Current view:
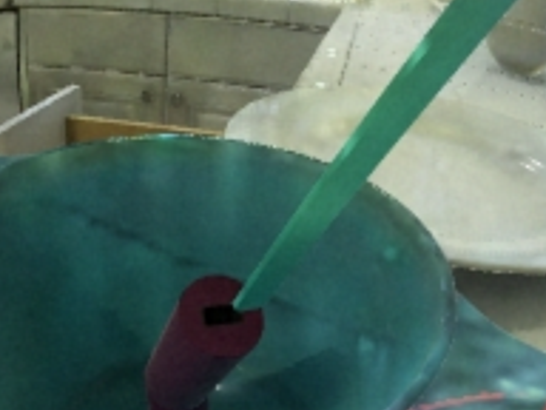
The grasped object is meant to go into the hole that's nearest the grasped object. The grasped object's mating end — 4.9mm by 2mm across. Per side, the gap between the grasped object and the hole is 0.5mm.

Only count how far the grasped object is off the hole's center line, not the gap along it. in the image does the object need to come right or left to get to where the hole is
left
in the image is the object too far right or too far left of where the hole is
too far right
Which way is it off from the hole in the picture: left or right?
Right
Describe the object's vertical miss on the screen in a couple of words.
Too far down
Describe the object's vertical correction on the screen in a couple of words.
Move it up
